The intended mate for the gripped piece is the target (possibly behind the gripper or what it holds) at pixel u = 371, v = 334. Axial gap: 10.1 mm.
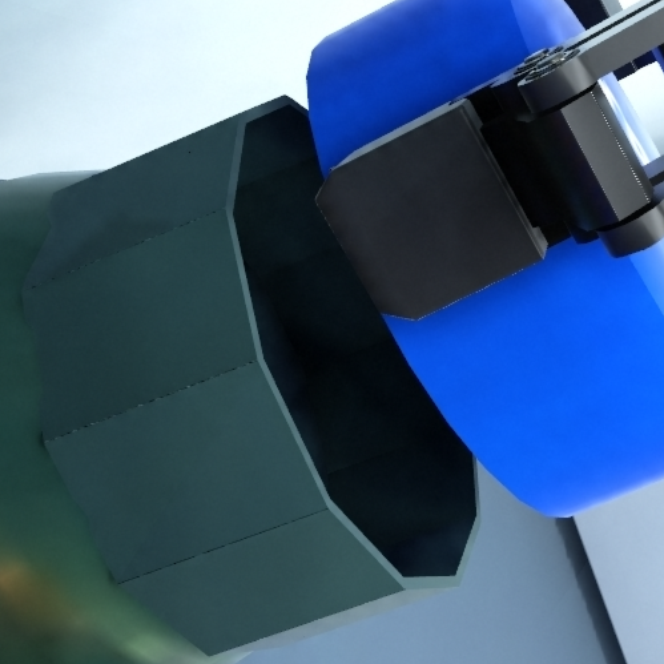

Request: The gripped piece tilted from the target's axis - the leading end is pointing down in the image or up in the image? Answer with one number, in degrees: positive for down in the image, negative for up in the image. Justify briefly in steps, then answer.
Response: Leading end at [458, 269]
10 mm back along its center line: [521, 237]
If it were straight, that would be at [523, 243]
The difference has a component of 7.0 px up in the image
At about 7.26 px/mm, that's 7.0 / 7.26 = 1.0 mm
Its rear end leans asin(1.0 / 10) = 6° that way, so its leading end points down in the image
Answer: 6
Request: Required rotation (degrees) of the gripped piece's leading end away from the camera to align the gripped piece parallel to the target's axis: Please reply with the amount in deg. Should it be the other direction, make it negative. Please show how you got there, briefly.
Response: Leading end at [458, 269]
10 mm back along its center line: [521, 237]
If it were straight, that would be at [523, 243]
The difference has a component of 0.1 px towards the camera
At about 1.53 px/mm, that's 0.1 / 1.53 = 0.1 mm
Its rear end leans asin(0.1 / 10) = 1° that way, so its leading end points away from the camera
Answer: -1
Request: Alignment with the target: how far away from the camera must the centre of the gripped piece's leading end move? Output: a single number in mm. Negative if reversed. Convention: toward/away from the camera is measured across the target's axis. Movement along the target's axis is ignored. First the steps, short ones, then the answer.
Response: Leading end at [458, 269], target at [371, 334]
Gap along the axis ≈ 10.1 mm
Pushed straight on, it lands at [393, 294]
Its miss has a component of 35.0 px away from the camera
Scale that way ≈ 2.49 px/mm
Offset = 35.0 / 2.49 = 14.1 mm
Answer: -14.1
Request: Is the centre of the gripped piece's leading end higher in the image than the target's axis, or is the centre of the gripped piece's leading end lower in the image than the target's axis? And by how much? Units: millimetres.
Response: Higher, 4.0 mm
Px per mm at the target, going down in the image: 7.8
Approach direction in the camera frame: [-0.91, 0.36, 0.18]
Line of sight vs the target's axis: 70°
